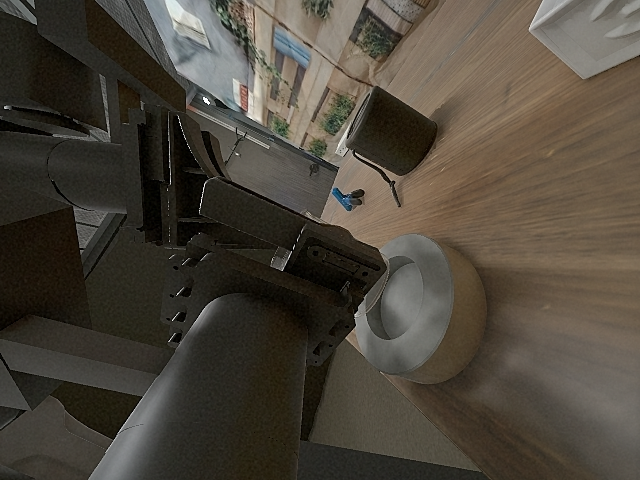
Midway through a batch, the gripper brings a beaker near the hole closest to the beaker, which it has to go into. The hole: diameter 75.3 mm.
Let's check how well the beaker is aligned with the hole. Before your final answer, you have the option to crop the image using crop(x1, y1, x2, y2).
crop(290, 210, 470, 390)
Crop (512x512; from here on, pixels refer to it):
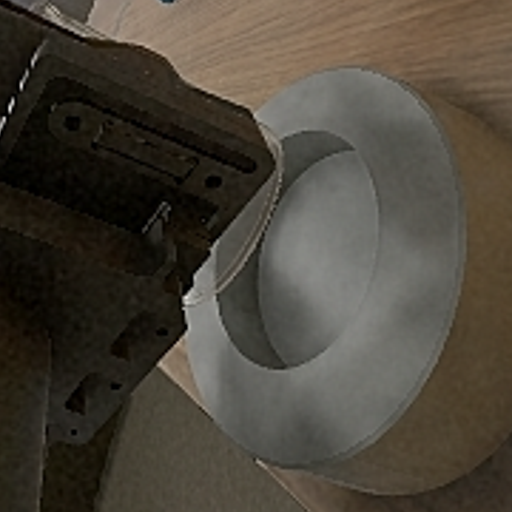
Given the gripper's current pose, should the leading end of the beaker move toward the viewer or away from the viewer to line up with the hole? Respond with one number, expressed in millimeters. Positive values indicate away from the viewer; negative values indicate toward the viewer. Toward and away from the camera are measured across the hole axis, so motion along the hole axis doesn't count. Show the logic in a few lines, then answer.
Leading end at (228, 216), hole at (281, 240)
Gap along the axis ≈ 7.4 mm
Pushed straight in, it lands at (245, 223)
Its miss has a component of 39.7 px away from the viewer
Scale that way ≈ 1.77 px/mm
Offset = 39.7 / 1.77 = 22.4 mm
Final answer: -22.4
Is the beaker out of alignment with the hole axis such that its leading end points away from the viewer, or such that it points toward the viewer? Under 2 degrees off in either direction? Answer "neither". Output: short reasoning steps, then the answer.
If it were straight, the beaker would be seen about 60° from end-on
It's seen about 70° from end-on
Its back end leans 70 - 60 = 10° away from the viewer, so its leading end points toward the viewer
Final answer: Toward
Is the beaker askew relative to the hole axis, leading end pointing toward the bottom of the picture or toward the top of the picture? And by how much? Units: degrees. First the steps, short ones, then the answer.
Leading end at (228, 216)
10 mm back along its center line: (203, 203)
If it were straight, that would be at (204, 207)
The difference has a component of 4.0 px toward the top of the picture
At about 2.83 px/mm, that's 4.0 / 2.83 = 1.4 mm
Its back end leans asin(1.4 / 10) = 8° that way, so its leading end points toward the bottom of the picture
Final answer: 8 degrees down
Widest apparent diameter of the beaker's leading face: 191 px
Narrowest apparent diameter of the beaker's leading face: 70 px
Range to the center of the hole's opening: 18.8 cm
